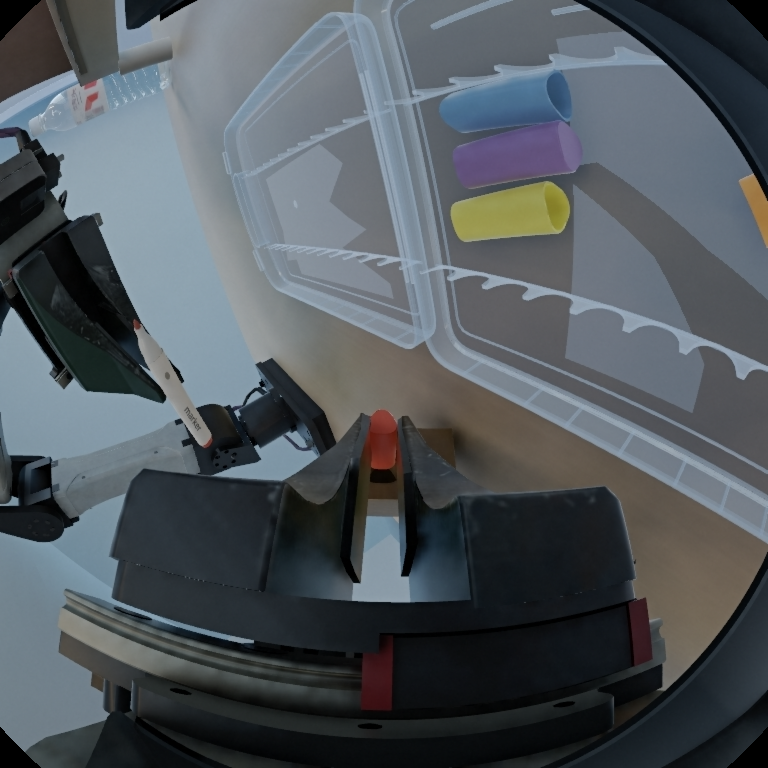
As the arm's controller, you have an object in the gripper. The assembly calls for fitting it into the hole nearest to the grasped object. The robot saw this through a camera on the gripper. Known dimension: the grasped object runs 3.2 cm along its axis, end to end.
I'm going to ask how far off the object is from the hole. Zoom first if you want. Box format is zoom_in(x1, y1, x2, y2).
zoom_in(330, 410, 430, 510)
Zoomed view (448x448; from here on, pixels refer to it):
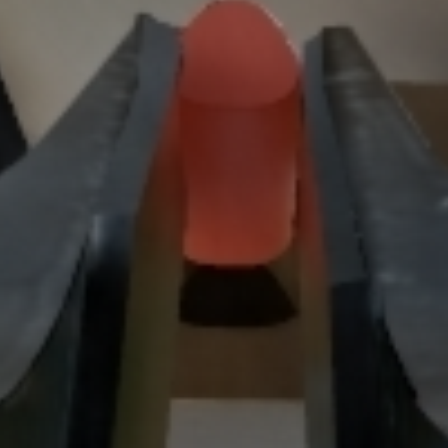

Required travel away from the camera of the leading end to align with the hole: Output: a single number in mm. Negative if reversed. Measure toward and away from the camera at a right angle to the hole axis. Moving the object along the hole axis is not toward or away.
-2.1

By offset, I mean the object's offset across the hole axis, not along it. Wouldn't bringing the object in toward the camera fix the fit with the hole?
Yes

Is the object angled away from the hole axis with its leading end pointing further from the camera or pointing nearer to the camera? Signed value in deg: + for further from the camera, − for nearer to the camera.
0

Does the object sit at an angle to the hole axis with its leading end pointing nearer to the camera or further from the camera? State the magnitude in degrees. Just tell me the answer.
0 degrees
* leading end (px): [230, 217]
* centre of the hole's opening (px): [231, 259]
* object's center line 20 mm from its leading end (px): [232, 124]
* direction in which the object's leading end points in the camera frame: [-0.01, 0.62, 0.79]
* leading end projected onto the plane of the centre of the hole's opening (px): [230, 242]
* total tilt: 1 degree
